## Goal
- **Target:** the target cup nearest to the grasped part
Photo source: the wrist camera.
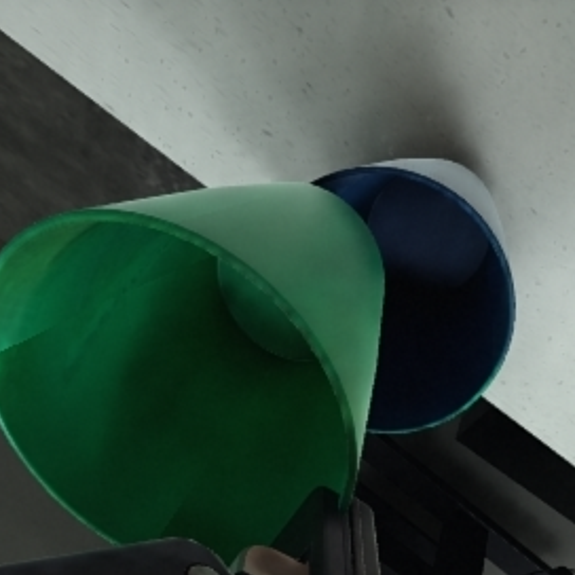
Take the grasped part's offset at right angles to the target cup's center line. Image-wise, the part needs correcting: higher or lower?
Lower

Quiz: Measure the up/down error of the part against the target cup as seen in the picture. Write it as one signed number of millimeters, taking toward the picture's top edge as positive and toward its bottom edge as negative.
+9.1 mm

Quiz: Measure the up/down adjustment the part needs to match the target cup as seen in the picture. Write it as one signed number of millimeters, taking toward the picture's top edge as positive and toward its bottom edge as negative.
-9.1 mm

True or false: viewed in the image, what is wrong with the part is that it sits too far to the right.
False

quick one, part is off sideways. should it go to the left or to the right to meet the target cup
to the right

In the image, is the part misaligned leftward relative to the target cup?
Yes

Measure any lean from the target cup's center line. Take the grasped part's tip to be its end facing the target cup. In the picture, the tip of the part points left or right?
left

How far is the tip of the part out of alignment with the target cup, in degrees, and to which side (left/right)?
2 degrees, left

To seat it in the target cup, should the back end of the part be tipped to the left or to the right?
left
